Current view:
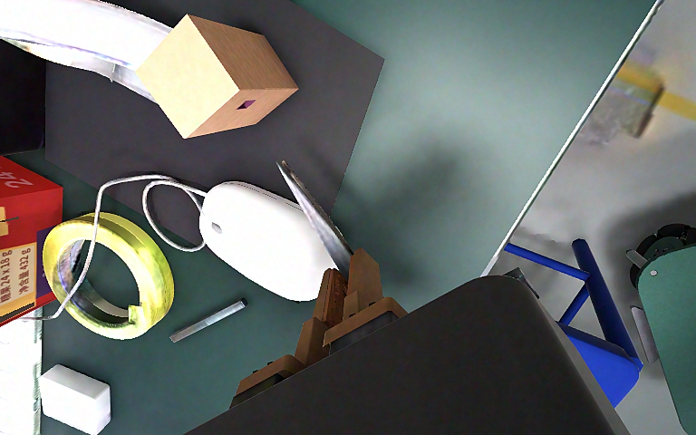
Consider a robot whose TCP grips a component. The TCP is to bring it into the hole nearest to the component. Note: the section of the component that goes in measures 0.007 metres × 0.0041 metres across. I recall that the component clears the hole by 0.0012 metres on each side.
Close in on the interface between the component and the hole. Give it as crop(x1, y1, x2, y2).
crop(180, 60, 350, 230)
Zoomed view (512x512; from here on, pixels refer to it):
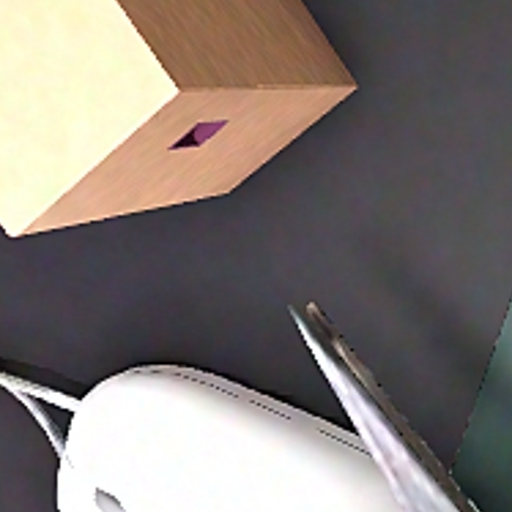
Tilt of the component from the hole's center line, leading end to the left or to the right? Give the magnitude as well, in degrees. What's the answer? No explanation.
1.1 degrees right
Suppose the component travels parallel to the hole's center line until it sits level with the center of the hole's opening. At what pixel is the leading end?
(186, 138)
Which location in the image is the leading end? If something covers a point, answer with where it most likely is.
(302, 304)
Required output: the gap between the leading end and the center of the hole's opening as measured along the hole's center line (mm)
32
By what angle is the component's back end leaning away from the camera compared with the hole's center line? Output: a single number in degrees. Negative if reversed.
-12.4
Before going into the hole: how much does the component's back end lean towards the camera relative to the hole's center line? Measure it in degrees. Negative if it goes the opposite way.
12.4
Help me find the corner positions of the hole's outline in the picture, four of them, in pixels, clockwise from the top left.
(171, 148), (198, 124), (226, 122), (200, 144)
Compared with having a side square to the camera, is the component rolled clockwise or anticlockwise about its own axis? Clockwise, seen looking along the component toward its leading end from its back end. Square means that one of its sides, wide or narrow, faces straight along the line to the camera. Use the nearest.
Anticlockwise
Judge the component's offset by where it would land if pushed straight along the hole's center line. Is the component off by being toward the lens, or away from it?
Toward the lens, 3 mm.
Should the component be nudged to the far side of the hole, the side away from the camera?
Yes
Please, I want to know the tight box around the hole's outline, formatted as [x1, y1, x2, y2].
[171, 122, 226, 148]
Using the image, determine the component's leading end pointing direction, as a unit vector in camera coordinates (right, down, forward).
[-0.56, -0.83, 0.06]
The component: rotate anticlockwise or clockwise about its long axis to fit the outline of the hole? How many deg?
Hard to tell from this view: probably between 24.0 degrees clockwise and 7.0 degrees anticlockwise. A closer look or another angle would help.
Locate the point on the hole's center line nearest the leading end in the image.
(313, 298)
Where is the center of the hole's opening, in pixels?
(199, 135)
